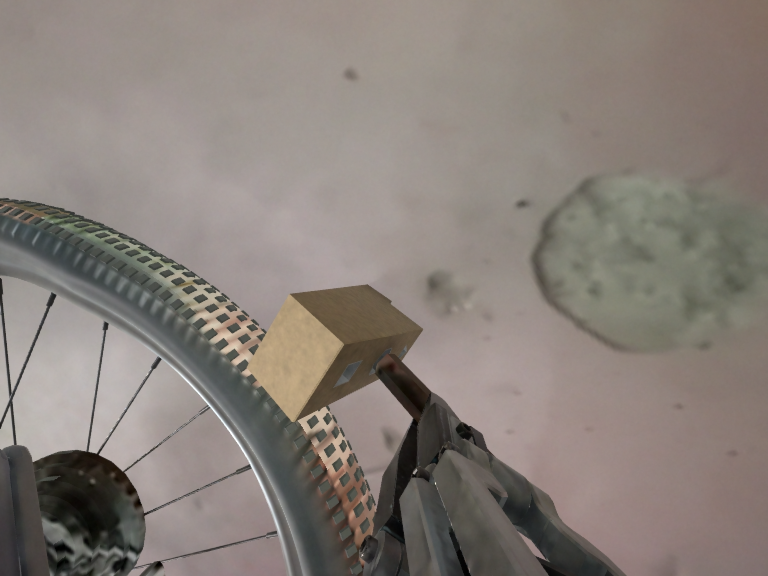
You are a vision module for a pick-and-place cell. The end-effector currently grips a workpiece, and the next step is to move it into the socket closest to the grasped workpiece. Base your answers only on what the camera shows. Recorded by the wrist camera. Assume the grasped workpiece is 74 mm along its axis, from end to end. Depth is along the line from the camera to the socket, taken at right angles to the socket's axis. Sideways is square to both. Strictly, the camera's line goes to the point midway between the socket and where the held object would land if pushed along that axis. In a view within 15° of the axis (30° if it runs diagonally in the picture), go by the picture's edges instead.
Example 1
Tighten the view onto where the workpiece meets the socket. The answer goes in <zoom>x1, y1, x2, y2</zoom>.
<zoom>340, 340, 440, 440</zoom>
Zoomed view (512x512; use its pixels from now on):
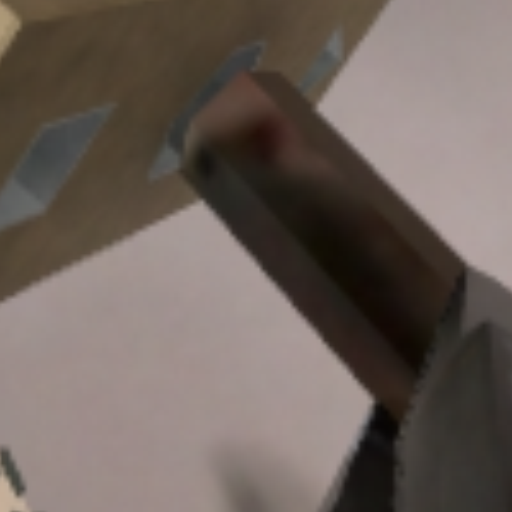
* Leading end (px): [229, 121]
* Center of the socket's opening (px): [209, 109]
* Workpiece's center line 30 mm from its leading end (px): [429, 325]
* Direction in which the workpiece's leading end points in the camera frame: [-0.63, -0.48, 0.61]
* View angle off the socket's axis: 76.3°
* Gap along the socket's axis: 2.6 mm
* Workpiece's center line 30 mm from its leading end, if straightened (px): [453, 319]
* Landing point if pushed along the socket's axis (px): [211, 105]
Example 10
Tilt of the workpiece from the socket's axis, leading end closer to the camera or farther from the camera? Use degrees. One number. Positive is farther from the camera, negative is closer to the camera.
14.9
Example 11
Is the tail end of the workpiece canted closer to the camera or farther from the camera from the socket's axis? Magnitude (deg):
Closer, 14.9°
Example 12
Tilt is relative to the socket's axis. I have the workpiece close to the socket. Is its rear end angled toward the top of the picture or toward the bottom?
Bottom
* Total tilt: 15.3°
